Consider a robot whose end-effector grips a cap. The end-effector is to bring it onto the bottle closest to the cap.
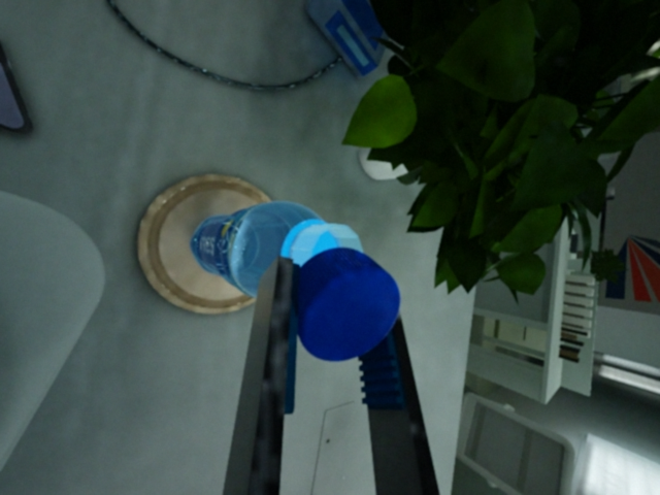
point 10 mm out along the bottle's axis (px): (352,261)
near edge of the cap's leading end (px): (291,279)
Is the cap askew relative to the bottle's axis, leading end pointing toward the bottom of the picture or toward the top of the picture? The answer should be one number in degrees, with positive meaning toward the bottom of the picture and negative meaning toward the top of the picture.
-22
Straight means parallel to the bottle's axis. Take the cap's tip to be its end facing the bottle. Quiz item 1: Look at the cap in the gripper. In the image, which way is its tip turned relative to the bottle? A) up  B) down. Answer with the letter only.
A
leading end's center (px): (333,289)
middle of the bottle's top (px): (338,259)
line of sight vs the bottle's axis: 42°
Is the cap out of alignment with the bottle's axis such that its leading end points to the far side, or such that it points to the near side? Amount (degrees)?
11° to the far side
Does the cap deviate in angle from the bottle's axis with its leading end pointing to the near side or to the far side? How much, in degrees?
11° to the far side
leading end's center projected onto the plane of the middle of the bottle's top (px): (320,285)
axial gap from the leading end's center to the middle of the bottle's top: 9.8 mm
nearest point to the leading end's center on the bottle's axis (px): (352,261)
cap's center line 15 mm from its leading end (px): (348,310)
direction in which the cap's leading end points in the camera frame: [-0.37, -0.37, 0.85]
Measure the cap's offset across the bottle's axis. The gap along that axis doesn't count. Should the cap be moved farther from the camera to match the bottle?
Yes
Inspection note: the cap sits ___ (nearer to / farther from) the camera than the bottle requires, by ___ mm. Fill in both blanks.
Nearer to, 8.0 mm
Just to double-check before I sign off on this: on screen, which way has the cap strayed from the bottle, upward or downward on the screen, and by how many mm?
Downward, 13.8 mm
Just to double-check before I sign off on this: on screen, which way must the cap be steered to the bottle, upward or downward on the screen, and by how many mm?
Upward, 13.8 mm
